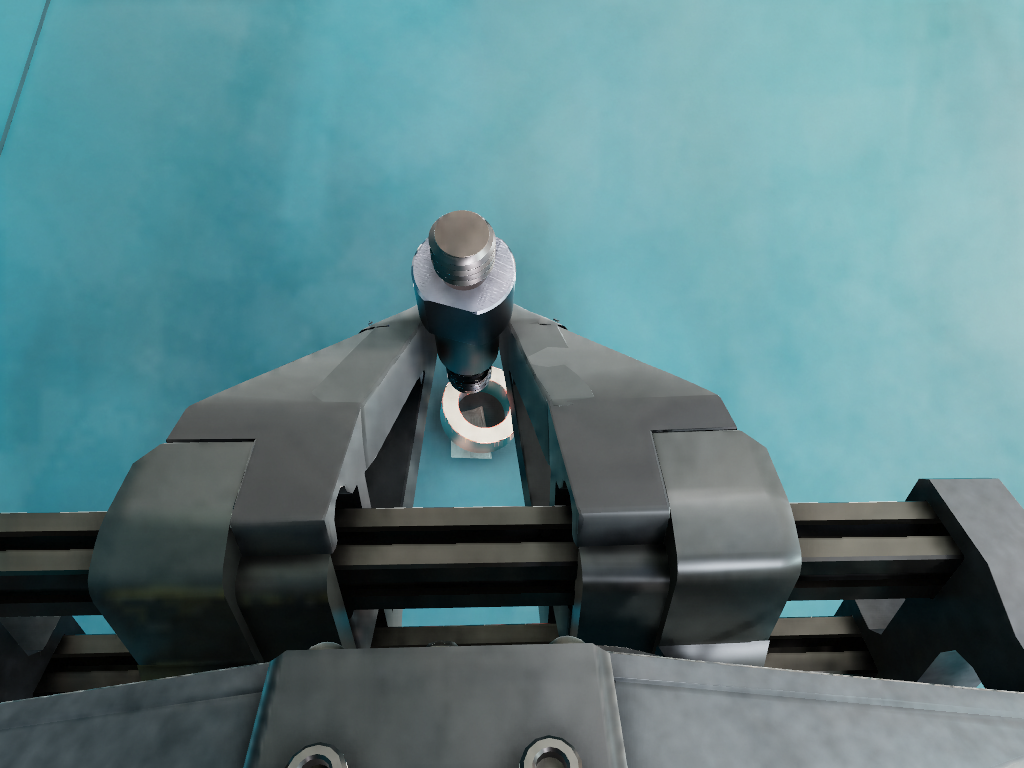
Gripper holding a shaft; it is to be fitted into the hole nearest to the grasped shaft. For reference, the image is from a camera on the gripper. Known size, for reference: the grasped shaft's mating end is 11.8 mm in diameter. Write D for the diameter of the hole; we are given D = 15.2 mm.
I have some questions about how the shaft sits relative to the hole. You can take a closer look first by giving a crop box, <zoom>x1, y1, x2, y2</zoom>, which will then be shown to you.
<zoom>350, 240, 540, 430</zoom>
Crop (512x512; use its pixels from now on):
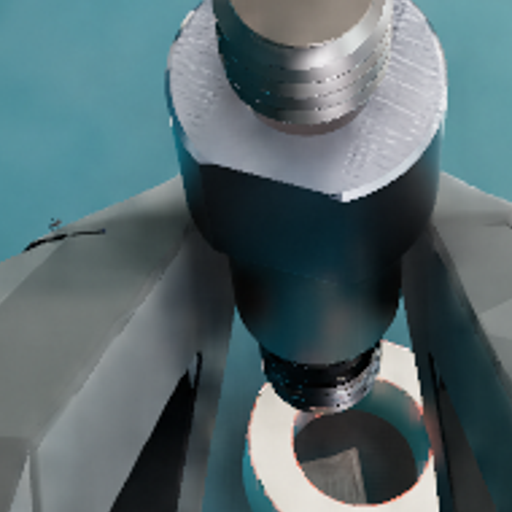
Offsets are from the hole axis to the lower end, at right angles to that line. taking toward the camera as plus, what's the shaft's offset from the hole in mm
+2.1 mm
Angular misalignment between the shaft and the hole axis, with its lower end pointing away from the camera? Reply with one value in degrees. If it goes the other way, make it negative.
4.1
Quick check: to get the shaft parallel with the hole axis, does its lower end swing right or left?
left
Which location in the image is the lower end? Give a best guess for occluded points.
(323, 365)
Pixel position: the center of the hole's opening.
(361, 439)
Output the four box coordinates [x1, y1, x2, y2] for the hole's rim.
[292, 376, 430, 505]
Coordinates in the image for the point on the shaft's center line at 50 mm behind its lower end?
(309, 115)
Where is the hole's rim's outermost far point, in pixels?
(379, 378)
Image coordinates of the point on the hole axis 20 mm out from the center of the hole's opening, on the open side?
(386, 367)
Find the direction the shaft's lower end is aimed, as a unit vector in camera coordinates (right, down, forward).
[-0.04, 0.35, 0.93]
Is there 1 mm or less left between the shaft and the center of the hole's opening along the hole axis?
no
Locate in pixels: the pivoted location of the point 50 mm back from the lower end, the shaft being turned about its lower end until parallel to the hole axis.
(392, 94)
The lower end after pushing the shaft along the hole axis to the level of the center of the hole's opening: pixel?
(303, 440)
